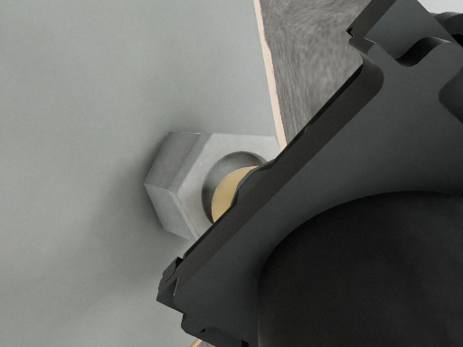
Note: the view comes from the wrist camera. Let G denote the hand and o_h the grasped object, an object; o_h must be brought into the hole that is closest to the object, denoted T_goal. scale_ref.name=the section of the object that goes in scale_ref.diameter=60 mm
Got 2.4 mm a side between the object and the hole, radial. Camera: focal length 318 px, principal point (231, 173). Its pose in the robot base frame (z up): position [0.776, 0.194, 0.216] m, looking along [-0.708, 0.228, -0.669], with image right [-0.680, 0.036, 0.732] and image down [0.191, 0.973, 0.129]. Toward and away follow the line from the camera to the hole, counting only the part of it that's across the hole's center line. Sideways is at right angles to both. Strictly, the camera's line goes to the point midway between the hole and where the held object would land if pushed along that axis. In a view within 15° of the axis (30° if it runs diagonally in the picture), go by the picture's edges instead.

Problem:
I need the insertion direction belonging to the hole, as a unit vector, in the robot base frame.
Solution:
[-0.40, 0.11, -0.91]
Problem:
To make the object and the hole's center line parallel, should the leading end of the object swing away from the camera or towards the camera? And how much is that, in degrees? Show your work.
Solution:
If it were straight, the object would be seen about 28° from end-on
It's seen about 28° from end-on
Its tail end leans 28 - 28 = 0°
Answer: 0°
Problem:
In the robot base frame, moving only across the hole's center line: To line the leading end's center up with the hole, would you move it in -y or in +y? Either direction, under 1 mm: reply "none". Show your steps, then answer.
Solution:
Move down in the image ≈ -6.8 mm, along [0.46, 0.88, -0.10]
Move away from the camera ≈ -4.3 mm, along [-0.79, 0.46, 0.40]
y: -6.8 × 0.88 + -4.3 × 0.46 = -8.0 mm
Answer: -y
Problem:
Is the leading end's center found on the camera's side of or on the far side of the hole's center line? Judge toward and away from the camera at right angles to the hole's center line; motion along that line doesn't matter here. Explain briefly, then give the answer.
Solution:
Leading end at (246, 205), hole at (242, 193)
Gap along the axis ≈ 5.8 mm
Pushed straight in, it lands at (243, 203)
Its miss has a component of 5.0 px away from the camera
Scale that way ≈ 1.17 px/mm
Offset = 5.0 / 1.17 = 4.3 mm
Answer: Far side
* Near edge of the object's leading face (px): (213, 192)
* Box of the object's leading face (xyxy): [210, 167, 280, 242]
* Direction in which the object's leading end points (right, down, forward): [-0.38, -0.10, 0.92]
